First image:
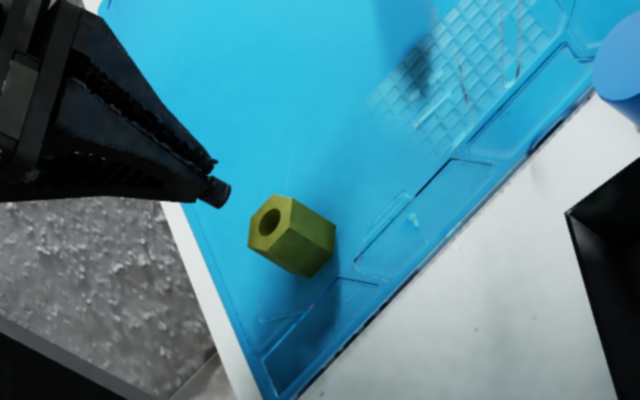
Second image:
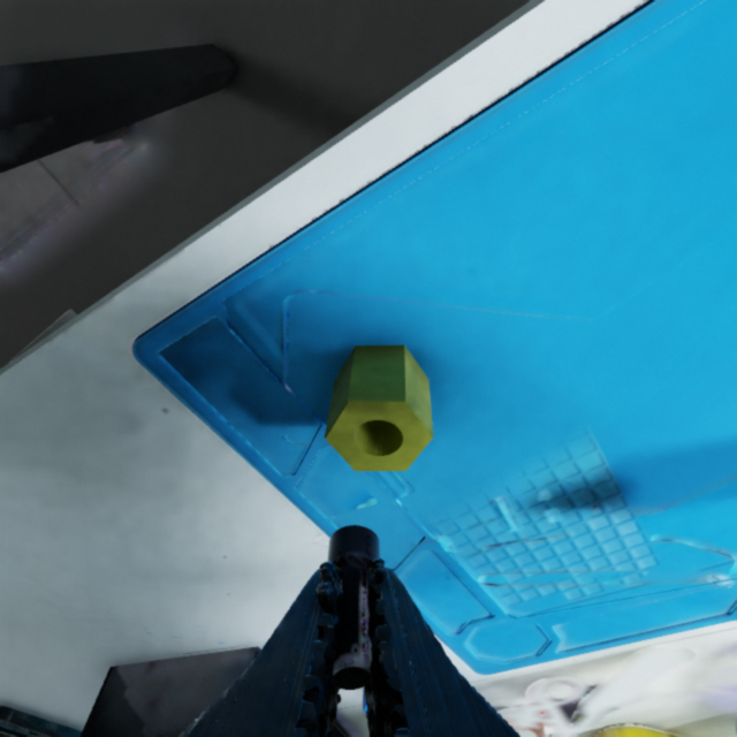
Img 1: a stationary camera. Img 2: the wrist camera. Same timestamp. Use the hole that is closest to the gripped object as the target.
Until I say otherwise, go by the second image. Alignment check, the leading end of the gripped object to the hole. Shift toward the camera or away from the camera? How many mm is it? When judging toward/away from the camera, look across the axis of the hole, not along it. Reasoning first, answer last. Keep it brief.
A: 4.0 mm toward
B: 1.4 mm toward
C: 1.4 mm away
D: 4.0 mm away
The second image: leading end at (354, 544), hole at (378, 438)
The first image: leading end at (223, 196), hole at (269, 222)
Let g be the gap along the axis, d the offset away from the second image's camera, and s the offset to the right in the second image
s ≈ -3.9 mm
In the second image it looks 21.8 mm out along the axis: 0.68 g + 0.73 d + 0.02 s = 21.8
In the first image it looks 20.1 mm out along the axis: 0.83 g - 0.46 d + 0.32 s = 20.1
Solving: g = 27.9 mm, d = 4.0 mm
Answer: A
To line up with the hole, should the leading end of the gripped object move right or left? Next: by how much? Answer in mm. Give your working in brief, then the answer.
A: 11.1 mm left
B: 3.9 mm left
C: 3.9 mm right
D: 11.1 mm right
Leading end at (354, 544), hole at (378, 438)
Gap along the axis ≈ 27.9 mm
Pushed straight in, it lands at (362, 448)
Its miss has a component of 15.6 px left
Scale that way ≈ 3.99 px/mm
Offset = 15.6 / 3.99 = 3.9 mm
Answer: C
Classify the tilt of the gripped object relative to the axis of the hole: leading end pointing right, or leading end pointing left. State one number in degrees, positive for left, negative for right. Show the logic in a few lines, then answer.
Leading end at (354, 544)
20 mm back along its center line: (353, 632)
If it were straight, that would be at (346, 644)
The difference has a component of 6.5 px right
At about 5.84 px/mm, that's 6.5 / 5.84 = 1.1 mm
Its rear end leans asin(1.1 / 20) = 3° that way, so its leading end points left
Answer: 3
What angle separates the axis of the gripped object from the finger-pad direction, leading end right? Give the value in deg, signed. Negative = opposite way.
-1
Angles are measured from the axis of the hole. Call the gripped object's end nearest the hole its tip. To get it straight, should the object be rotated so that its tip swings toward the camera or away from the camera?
Toward the camera
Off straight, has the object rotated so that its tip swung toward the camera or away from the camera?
Away from the camera
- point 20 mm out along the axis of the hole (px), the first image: (233, 199)
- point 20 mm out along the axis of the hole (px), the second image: (375, 502)
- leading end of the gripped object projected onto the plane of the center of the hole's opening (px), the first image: (274, 228)
